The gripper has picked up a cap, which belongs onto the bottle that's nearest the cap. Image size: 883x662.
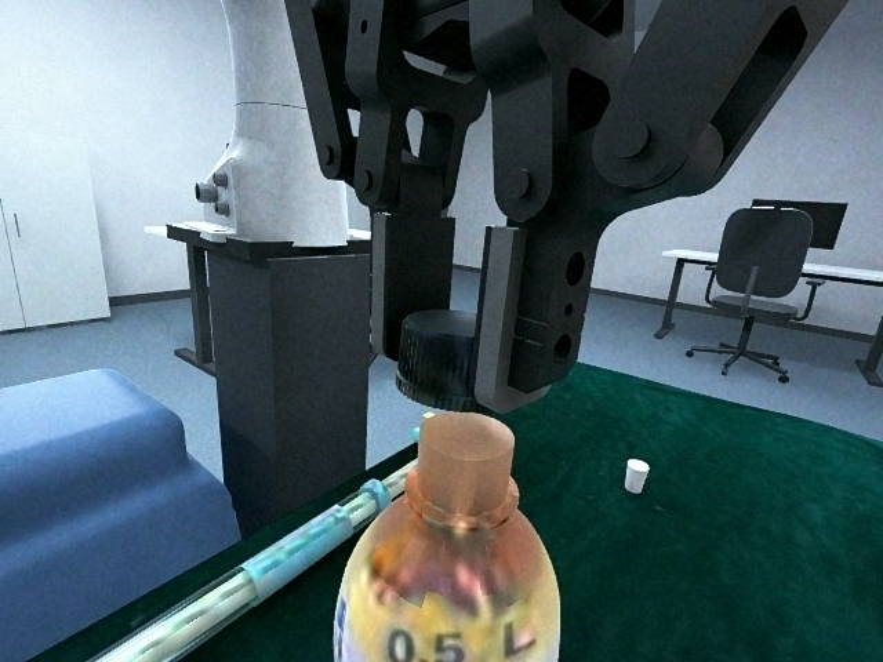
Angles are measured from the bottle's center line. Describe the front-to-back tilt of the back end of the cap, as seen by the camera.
Leaning away from the camera
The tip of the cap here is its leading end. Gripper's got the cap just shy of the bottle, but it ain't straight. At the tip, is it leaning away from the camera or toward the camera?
Toward
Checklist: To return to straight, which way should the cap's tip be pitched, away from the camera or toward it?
The tip should be pitched 2° away from the camera.
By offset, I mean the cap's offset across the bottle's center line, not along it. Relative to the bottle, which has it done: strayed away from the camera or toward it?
away
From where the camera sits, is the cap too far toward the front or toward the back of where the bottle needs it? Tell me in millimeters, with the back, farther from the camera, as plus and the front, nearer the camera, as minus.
+1.2 mm
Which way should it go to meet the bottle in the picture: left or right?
Right
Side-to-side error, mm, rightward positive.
-4.2 mm
